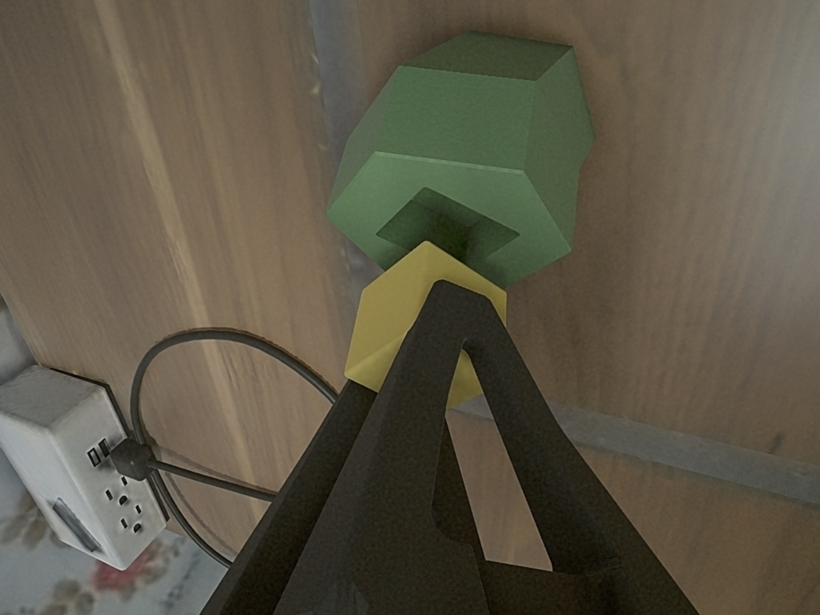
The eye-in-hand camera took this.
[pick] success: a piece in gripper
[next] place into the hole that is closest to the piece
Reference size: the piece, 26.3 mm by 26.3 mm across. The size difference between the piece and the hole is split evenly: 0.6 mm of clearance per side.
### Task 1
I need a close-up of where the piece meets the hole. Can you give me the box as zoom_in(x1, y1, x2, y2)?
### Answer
zoom_in(330, 110, 620, 400)
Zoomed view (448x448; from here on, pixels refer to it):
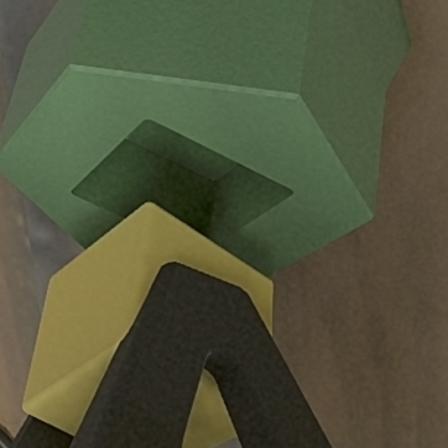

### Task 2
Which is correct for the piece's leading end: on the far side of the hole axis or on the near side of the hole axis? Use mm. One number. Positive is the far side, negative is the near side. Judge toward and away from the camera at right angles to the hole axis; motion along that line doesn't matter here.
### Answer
4.1

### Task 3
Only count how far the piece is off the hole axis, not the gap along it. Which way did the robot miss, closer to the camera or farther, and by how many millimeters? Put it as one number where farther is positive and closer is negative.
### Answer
+4.1 mm

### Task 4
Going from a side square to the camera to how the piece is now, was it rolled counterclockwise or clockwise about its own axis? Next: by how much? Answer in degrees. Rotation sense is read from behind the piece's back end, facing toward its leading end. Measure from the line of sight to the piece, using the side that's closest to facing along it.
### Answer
35.6° clockwise

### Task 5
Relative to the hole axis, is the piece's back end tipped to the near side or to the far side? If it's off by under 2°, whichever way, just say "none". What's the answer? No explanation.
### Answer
near side

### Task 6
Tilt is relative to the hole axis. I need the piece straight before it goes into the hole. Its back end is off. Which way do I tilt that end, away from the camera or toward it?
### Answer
Away from the camera.

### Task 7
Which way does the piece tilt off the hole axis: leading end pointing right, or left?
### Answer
left

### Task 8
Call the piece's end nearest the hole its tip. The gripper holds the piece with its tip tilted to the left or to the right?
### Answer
The tip is tilted to the left.

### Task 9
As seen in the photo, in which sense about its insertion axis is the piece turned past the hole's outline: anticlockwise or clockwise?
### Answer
clockwise

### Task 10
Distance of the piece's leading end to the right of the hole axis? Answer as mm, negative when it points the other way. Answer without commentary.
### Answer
-0.1

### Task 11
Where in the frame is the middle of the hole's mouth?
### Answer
(177,192)

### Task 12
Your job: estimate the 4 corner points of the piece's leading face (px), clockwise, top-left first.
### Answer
(48,276), (149,196), (276,280), (168,345)

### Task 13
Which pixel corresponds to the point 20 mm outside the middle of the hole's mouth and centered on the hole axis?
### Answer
(156,299)

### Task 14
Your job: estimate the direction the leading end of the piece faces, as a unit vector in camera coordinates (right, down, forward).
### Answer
[0.12, -0.78, 0.61]

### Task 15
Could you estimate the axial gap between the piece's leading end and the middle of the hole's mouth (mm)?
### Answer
14.2

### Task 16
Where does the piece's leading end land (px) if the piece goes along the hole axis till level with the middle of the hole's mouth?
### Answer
(174,205)
